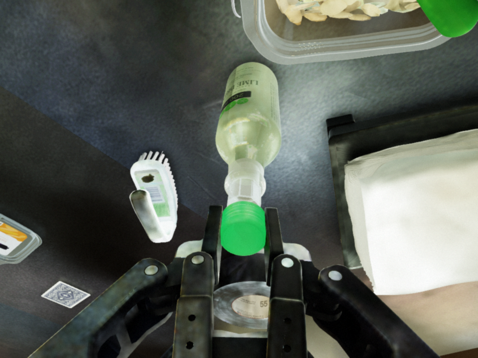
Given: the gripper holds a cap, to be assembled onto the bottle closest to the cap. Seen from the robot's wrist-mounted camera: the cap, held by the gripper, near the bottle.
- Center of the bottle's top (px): (243, 207)
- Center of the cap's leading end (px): (243, 217)
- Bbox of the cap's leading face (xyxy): [221, 199, 266, 235]
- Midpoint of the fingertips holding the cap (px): (243, 219)
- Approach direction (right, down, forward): [0.06, -0.66, 0.75]
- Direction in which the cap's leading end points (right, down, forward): [0.05, -0.50, 0.86]
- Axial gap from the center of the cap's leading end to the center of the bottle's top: 4.9 mm
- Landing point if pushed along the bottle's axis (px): (244, 211)

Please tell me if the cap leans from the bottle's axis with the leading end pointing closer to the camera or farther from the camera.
Farther

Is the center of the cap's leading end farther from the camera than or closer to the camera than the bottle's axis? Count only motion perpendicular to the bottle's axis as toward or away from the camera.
Farther
